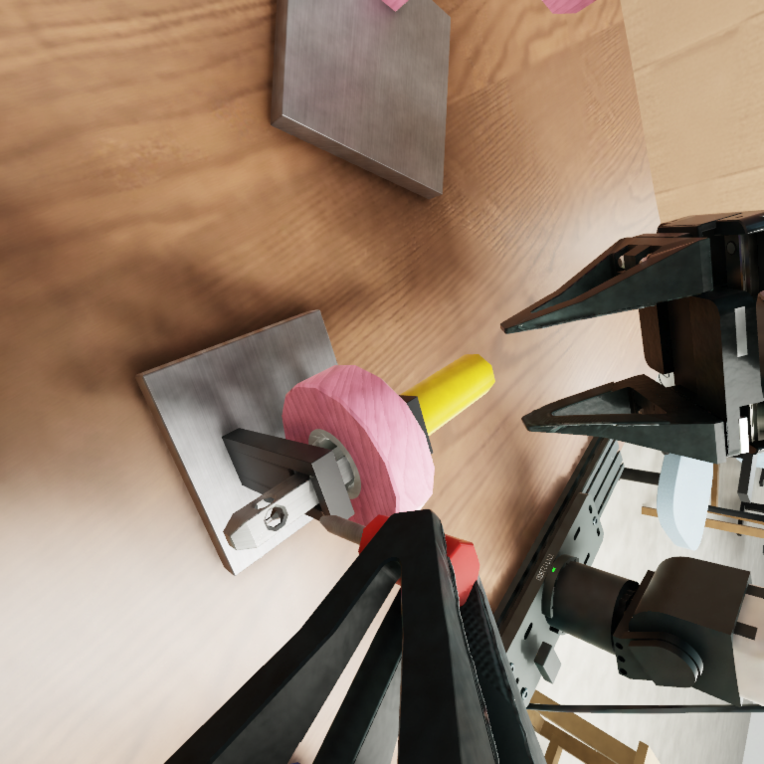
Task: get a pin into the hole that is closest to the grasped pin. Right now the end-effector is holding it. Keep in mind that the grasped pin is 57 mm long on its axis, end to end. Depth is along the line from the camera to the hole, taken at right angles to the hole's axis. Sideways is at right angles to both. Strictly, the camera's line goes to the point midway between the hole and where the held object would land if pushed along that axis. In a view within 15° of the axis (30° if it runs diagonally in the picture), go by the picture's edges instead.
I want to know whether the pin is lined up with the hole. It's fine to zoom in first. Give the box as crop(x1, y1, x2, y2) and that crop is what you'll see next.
crop(250, 450, 400, 600)
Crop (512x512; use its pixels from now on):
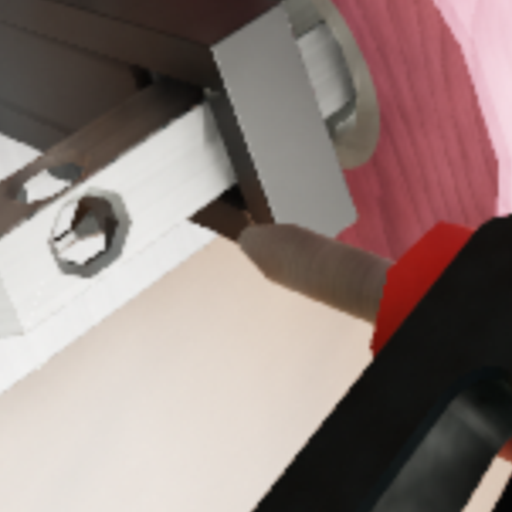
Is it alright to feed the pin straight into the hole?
Not yet. Move the pin 6 mm toward the bottom of the picture and 4 mm to the near side. Then push it straight in.
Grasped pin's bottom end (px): (247, 239)
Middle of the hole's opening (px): (90, 232)
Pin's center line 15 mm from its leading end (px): (345, 277)
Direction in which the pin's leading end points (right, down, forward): [-0.68, 0.00, 0.73]
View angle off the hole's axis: 33°
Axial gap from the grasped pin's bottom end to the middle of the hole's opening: 19 mm
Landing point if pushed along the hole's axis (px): (147, 193)
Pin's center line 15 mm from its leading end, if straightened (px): (341, 281)
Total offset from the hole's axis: 7 mm
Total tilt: 2°
